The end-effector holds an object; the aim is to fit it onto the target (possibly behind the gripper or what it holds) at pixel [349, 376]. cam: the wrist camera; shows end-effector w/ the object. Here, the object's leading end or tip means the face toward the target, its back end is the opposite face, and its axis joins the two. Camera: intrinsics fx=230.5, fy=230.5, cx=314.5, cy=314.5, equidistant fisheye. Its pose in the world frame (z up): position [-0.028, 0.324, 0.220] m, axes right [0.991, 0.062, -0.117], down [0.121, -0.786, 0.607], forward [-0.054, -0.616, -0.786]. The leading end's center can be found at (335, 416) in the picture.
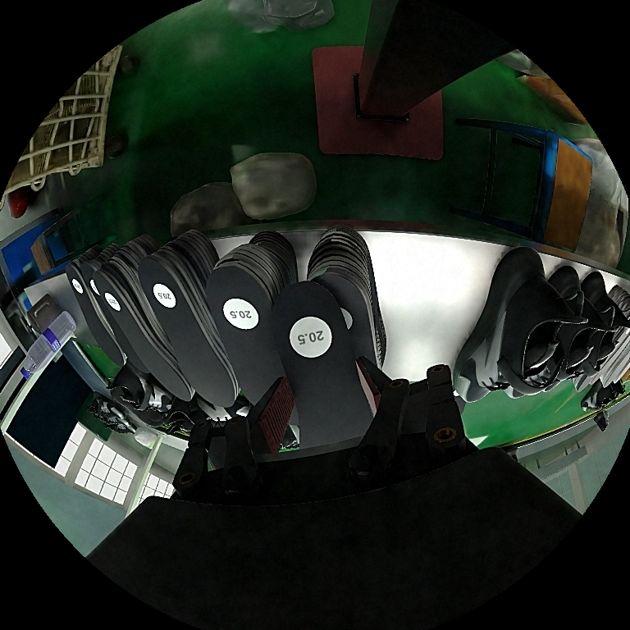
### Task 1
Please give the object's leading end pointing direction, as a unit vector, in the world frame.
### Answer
[-0.07, -0.46, -0.89]
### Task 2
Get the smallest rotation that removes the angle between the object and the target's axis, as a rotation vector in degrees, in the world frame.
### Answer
[27, -4, 0]
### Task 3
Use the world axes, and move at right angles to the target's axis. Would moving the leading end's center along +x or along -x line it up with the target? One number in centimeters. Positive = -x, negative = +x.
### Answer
-1.18
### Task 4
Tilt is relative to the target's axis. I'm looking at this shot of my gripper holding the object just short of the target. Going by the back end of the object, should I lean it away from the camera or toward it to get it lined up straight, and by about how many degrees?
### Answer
Away from the camera, 27°
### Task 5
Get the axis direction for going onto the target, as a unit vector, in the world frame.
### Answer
[0.00, 0.00, -1.00]
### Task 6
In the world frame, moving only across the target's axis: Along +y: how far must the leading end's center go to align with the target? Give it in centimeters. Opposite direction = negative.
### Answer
-0.58
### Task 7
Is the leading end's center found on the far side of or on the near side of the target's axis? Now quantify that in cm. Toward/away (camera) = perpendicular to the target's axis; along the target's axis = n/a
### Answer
Near side, 0.73 cm
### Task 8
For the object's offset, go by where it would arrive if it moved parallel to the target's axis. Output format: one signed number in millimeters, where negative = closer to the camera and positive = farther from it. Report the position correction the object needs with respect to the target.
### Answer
7.3
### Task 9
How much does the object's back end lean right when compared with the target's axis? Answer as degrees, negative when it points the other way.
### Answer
7
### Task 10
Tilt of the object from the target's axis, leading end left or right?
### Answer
Left
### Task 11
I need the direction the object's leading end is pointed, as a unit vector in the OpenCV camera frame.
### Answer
[0.01, -0.18, 0.98]
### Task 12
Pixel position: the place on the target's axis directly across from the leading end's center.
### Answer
(348, 420)
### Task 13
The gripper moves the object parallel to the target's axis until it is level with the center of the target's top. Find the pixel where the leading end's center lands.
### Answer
(338, 371)
